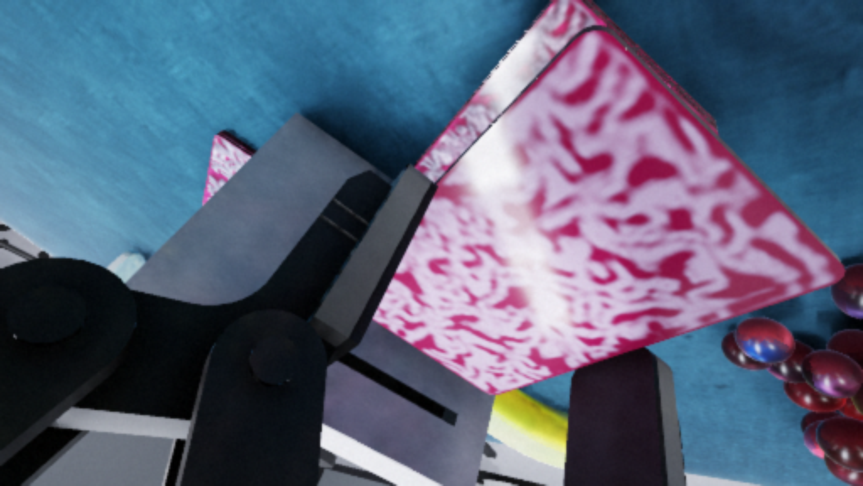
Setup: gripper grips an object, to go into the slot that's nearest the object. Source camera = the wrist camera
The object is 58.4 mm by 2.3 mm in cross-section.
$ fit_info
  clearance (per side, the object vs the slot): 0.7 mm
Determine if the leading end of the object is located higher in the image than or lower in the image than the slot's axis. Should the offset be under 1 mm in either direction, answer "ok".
ok
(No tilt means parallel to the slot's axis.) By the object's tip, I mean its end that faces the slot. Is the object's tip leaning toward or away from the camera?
It's leaning toward the camera.
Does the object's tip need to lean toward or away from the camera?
It needs to lean away from the camera.
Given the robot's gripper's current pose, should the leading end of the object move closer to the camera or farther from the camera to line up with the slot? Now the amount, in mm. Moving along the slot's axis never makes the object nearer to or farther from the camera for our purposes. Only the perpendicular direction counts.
7 mm closer
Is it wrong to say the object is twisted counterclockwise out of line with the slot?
Yes
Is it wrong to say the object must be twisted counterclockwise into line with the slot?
No
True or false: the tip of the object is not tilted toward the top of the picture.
True
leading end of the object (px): (417, 344)
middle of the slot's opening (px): (369, 371)
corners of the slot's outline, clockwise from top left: (290, 319), (445, 407), (441, 418), (284, 329)
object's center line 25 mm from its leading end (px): (469, 314)
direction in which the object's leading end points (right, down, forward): [-0.54, 0.47, 0.69]
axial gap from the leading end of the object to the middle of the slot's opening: 22 mm
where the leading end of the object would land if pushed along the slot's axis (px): (386, 360)
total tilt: 4°
